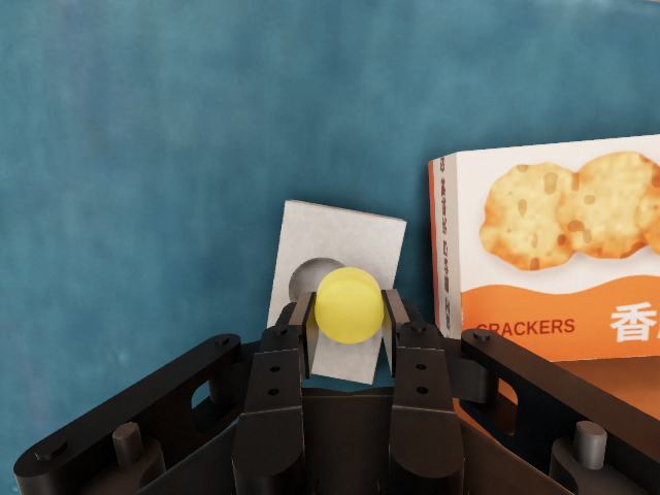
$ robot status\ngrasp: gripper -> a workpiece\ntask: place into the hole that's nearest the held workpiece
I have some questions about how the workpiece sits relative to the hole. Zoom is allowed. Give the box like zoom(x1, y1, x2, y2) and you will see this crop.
zoom(280, 190, 470, 380)
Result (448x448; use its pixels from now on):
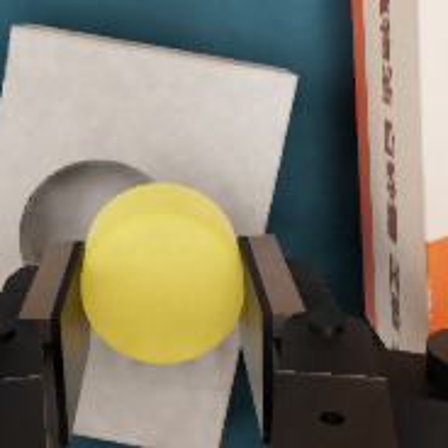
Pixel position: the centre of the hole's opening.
[99, 239]
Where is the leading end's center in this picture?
[161, 255]
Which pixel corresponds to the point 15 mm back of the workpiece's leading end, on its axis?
[162, 285]
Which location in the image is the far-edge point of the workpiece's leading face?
[153, 325]
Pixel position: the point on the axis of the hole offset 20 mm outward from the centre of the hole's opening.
[92, 270]
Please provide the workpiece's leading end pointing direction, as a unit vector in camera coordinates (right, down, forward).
[0.04, -0.23, 0.97]
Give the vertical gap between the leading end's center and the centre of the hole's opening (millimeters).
11.6 mm
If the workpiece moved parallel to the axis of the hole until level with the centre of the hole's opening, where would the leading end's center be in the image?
[160, 238]
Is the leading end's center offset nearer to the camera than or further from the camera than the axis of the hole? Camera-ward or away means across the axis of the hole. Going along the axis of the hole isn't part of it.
Nearer
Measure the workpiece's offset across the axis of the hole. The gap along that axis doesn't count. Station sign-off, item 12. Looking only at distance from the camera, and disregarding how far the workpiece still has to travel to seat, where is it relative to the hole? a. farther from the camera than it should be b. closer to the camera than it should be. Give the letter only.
b
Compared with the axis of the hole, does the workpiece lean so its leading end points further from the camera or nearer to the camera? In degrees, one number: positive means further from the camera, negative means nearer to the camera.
-3
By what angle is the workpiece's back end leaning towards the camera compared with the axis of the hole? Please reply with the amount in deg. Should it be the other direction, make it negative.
-3
